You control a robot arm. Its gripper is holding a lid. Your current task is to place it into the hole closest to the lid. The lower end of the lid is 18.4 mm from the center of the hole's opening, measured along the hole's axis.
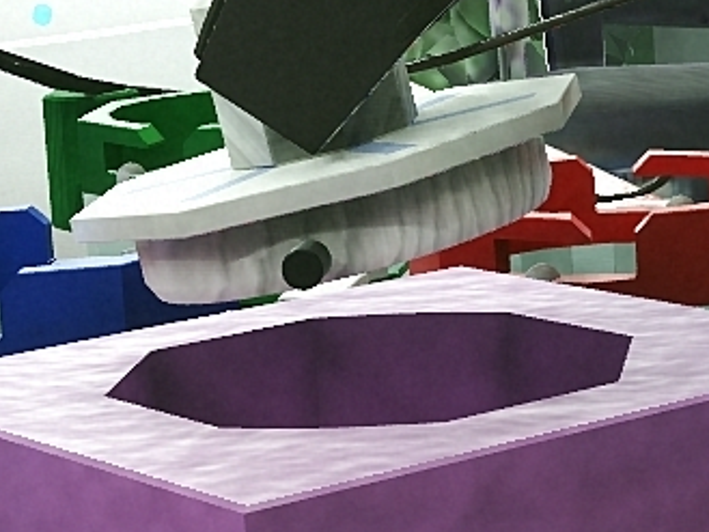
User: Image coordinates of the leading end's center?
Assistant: (353, 244)

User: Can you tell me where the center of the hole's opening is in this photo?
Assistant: (373, 365)

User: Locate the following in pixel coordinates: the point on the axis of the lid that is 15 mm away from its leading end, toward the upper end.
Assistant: (328, 151)

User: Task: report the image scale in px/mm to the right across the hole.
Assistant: 6.5

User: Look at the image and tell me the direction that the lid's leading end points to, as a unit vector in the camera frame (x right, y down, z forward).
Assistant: [0.26, 0.96, 0.11]

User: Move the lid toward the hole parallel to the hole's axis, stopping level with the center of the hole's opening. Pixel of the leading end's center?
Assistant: (360, 361)

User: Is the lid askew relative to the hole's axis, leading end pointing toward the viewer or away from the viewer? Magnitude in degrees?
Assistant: Toward, 1°

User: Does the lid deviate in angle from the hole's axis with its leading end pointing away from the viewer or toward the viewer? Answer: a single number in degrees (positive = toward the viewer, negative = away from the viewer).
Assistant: 1

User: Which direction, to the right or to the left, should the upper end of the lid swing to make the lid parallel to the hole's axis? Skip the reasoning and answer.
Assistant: Right

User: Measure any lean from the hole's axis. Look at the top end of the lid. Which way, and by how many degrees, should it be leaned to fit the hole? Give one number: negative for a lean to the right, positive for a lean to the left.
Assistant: -11°

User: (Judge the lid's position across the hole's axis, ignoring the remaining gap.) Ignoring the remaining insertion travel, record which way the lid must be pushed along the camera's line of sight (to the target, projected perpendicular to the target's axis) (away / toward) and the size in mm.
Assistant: Toward, 3.3 mm

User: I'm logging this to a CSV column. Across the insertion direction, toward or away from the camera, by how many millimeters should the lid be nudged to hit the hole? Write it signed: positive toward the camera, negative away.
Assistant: 3.3
